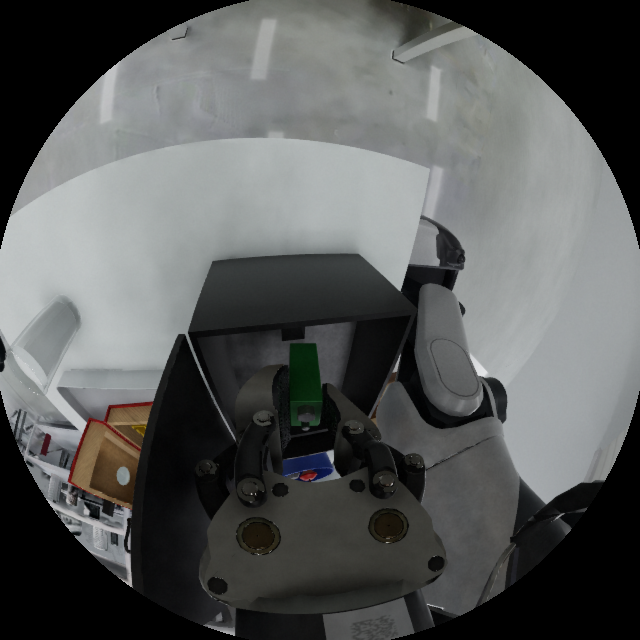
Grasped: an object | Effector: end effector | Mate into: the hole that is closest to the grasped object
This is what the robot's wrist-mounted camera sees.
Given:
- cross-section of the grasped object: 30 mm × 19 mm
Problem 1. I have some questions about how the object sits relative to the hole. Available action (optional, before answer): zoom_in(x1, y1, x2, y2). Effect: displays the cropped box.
zoom_in(220, 260, 400, 440)
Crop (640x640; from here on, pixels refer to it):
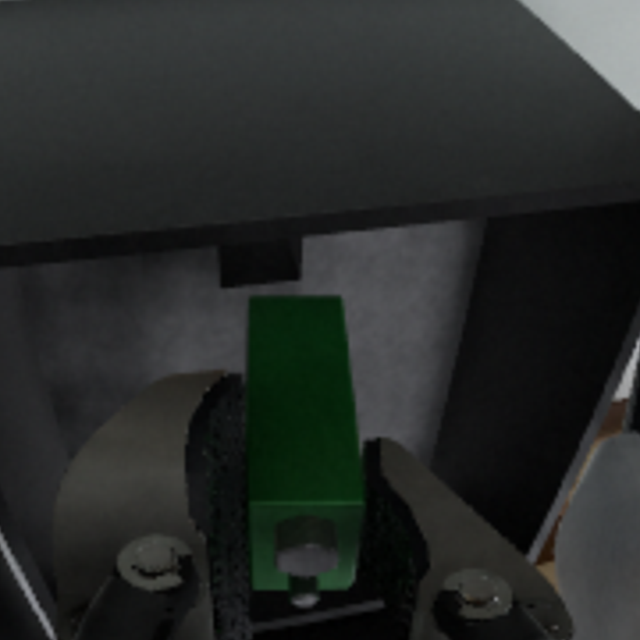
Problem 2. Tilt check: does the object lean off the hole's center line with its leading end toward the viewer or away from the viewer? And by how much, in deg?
Away, 3°
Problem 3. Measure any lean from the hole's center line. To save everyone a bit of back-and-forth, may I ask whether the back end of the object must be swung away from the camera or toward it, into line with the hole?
Away
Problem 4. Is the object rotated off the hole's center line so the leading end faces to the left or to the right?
Right
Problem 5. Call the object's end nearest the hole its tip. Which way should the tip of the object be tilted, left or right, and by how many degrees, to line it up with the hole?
Left, 10 degrees
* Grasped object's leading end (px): [293, 345]
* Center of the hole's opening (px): [260, 234]
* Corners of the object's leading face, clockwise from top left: [247, 291], [343, 291], [334, 392], [248, 392]
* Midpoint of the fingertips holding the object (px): [299, 456]
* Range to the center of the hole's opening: 19.4 cm
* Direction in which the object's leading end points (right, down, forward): [-0.09, -0.58, 0.81]
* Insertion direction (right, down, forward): [-0.26, -0.59, 0.76]
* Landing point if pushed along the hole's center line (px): [263, 240]
